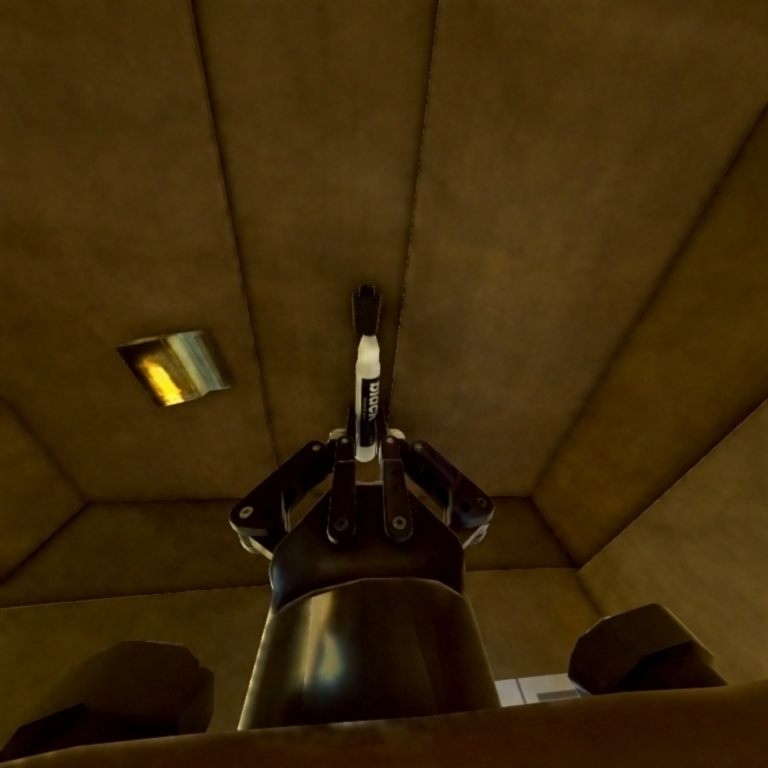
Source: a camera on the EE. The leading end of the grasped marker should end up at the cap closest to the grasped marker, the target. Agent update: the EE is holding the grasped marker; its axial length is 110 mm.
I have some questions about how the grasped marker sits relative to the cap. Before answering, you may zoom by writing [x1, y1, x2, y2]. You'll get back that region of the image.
[320, 300, 420, 400]
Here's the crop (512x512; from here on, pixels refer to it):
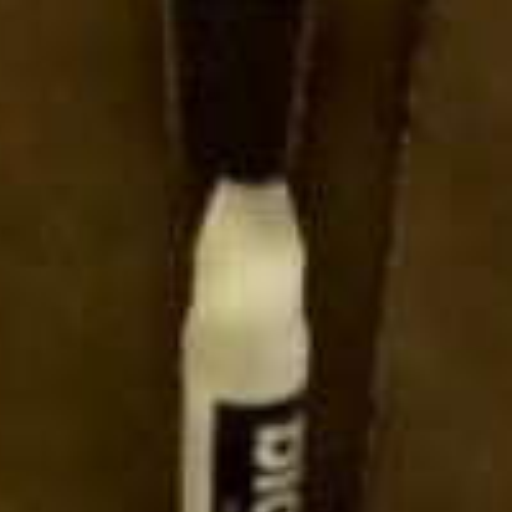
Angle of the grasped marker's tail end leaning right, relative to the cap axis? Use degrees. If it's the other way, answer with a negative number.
0
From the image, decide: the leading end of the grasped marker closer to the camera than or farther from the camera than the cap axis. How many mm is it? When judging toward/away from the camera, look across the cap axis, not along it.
Hard to tell from this view: somewhere between 2.0 mm closer and 9.0 mm farther. I'd look again from closer, or from another side.
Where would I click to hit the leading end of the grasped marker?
(252, 178)
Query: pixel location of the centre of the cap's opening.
(232, 159)
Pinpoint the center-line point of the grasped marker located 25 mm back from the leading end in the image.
(245, 352)
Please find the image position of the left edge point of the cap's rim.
(175, 156)
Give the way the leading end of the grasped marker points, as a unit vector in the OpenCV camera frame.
[0.07, -0.87, -0.48]
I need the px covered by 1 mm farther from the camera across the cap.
2.2
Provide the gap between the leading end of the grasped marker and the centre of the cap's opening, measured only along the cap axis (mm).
2.4
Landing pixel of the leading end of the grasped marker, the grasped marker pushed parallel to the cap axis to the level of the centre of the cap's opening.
(253, 160)
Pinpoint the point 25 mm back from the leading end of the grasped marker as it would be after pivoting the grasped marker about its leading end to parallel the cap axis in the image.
(244, 352)
